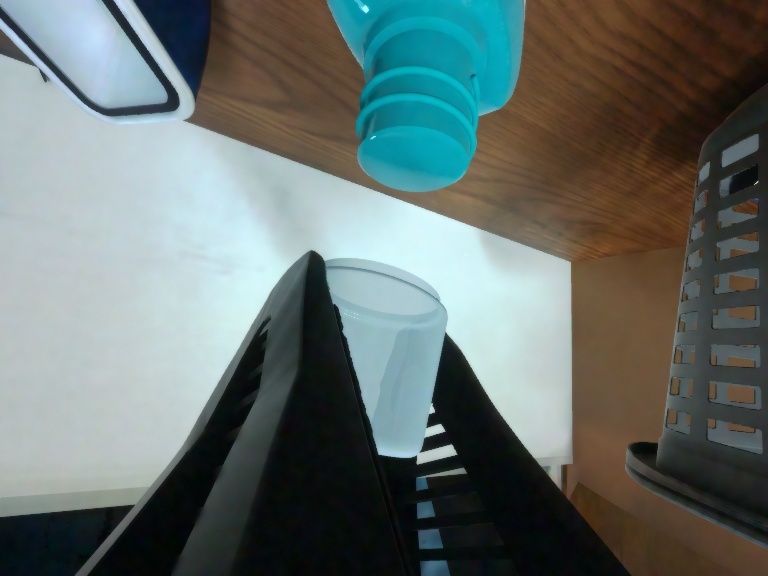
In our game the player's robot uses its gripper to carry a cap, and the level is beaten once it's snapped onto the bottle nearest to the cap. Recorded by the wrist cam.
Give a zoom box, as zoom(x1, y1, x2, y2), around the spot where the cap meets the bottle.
zoom(220, 70, 600, 450)
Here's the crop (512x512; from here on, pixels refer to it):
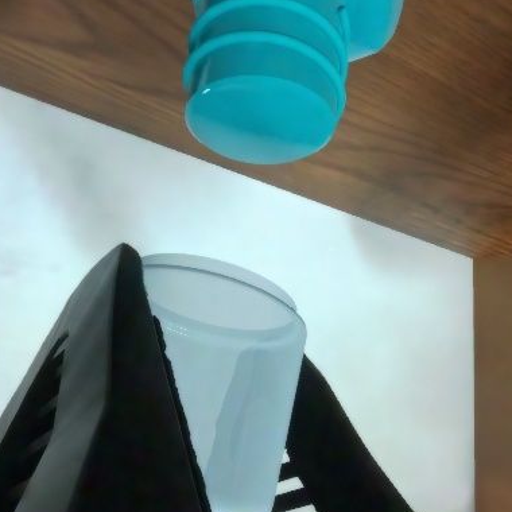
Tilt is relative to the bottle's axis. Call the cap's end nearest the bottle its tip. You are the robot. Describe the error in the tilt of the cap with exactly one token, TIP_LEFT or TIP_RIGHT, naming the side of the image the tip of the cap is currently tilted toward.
TIP_RIGHT
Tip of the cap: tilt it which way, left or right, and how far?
7° to the left
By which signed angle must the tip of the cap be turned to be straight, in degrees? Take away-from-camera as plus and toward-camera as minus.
-12°
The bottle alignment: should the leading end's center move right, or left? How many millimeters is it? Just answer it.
5 mm right
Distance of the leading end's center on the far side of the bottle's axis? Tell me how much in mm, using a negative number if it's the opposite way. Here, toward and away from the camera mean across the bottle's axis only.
5
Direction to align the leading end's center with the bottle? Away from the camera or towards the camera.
Towards
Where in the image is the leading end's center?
[211, 297]
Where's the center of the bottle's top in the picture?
[257, 131]
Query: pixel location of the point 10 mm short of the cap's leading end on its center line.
[196, 351]
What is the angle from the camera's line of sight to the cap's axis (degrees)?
69
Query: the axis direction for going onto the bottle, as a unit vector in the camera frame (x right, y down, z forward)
[0.12, -0.98, 0.17]
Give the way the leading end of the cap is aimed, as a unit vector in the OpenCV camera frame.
[0.23, -0.90, 0.38]
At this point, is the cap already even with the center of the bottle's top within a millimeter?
No
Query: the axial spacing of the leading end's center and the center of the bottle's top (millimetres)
30
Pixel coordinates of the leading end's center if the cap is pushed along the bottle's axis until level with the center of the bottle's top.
[231, 142]
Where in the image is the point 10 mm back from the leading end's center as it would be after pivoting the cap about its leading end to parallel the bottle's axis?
[203, 354]
